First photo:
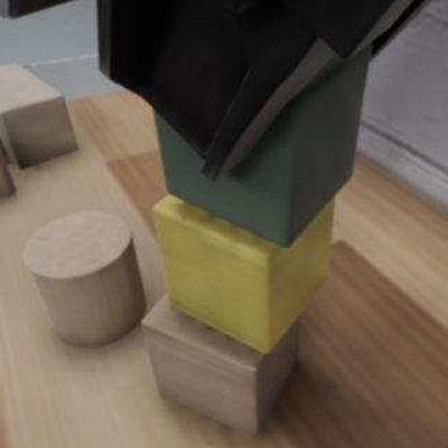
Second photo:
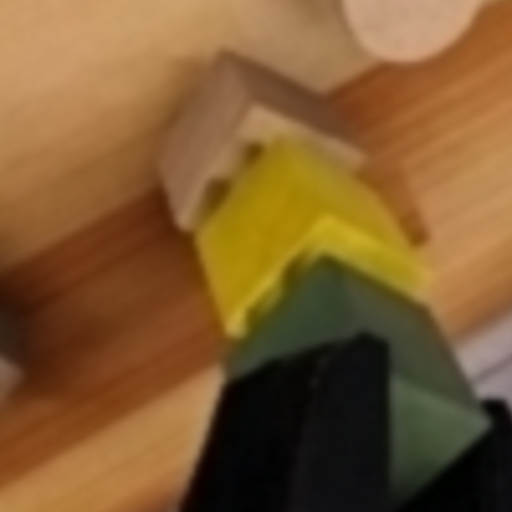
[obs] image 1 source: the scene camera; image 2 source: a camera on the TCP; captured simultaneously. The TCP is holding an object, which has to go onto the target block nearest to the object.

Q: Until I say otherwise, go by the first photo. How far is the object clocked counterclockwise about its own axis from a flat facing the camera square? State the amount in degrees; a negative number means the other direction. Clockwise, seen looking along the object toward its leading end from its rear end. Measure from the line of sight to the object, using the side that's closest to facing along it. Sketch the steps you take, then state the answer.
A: Across its leading end, its midline runs from [206, 160] to [325, 210]
Square to the camera, that would run from [190, 182] to [333, 184]
So it's rolled about 34° clockwise
So: -34

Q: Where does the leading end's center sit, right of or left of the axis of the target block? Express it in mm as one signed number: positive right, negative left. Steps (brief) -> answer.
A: Leading end at [262, 183], target block at [246, 193]
Gap along the axis ≈ 3.7 mm
Pushed straight on, it lands at [262, 199]
Its miss has a component of 15.4 px right
Scale that way ≈ 4.9 px/mm
Offset = 15.4 / 4.9 = 3.1 mm
So: +3.1

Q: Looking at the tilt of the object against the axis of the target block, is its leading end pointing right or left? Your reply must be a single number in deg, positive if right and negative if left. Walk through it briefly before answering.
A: Leading end at [262, 183]
10 mm back along its center line: [262, 139]
If it were straight, that would be at [261, 137]
The difference has a component of 1.4 px right
At about 5.42 px/mm, that's 1.4 / 5.42 = 0.3 mm
Its rear end leans asin(0.3 / 10) = 2° that way, so its leading end points left
So: -2

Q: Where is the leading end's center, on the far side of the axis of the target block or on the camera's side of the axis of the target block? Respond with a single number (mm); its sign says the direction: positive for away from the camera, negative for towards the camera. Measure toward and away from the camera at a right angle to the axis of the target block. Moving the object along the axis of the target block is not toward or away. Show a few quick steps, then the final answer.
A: The first photo: leading end at [262, 183], target block at [246, 193]
The second photo: leading end at [327, 333], target block at [333, 304]
Let g be the gap along the axis, d the offset away from the first photo's camera, and s the offset to the right in the first photo
s ≈ 3.1 mm
In the first photo it looks 1.9 mm out along the axis: 0.83 g + 0.55 d - 0.01 s = 1.9
In the second photo it looks -3.3 mm across the axis (right is positive): 0.9 d - 0.45 s = -3.3
Solving: g = 3.7 mm, d = -2.1 mm
So: -2.1

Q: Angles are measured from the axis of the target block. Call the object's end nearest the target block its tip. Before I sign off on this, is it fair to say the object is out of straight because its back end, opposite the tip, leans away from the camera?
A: No

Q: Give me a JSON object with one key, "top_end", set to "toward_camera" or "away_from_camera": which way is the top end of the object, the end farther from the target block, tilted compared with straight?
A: {"top_end": "toward_camera"}
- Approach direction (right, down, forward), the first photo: [0.01, 0.80, 0.61]
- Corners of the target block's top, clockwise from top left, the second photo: [326, 214], [434, 273], [339, 379], [223, 337]
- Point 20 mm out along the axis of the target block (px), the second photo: [375, 384]
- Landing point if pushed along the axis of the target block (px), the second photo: [320, 319]

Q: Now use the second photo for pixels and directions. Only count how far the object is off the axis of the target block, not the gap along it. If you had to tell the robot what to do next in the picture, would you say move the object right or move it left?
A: I'd say move it right.

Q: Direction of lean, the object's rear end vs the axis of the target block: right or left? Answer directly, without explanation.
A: Left

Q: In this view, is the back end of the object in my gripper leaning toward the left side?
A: Yes

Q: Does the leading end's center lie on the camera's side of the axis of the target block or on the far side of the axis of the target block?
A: Far side

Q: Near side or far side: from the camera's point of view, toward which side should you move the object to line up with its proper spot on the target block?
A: Near side
